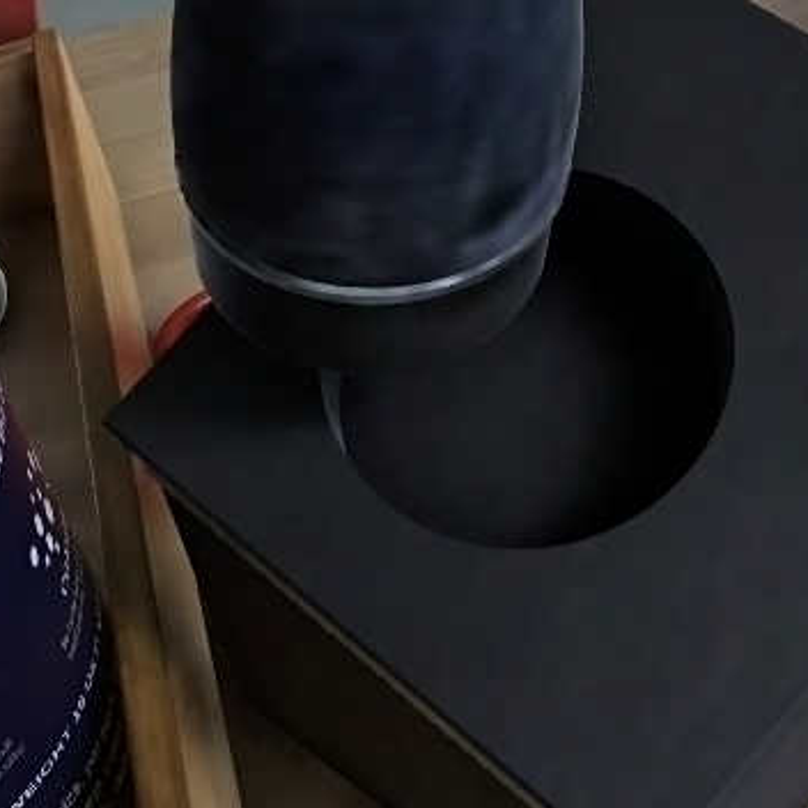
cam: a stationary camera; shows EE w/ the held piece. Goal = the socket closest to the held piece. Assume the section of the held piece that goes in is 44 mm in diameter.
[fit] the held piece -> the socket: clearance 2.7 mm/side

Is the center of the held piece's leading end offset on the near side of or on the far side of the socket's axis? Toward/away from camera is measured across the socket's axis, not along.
Far side
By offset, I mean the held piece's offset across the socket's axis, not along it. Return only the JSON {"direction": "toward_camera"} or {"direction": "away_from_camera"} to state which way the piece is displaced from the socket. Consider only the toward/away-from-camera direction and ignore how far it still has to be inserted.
{"direction": "away_from_camera"}
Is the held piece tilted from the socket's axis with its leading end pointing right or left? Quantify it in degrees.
12° left
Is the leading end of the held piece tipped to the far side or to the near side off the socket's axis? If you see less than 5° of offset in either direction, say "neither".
Near side
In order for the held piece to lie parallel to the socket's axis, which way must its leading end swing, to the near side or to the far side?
Far side
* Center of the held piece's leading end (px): (367, 240)
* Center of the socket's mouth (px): (518, 349)
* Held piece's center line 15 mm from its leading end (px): (370, 140)
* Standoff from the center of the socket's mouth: 7 mm
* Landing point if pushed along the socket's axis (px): (375, 269)
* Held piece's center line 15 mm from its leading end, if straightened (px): (347, 172)
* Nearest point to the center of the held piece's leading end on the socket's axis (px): (516, 323)
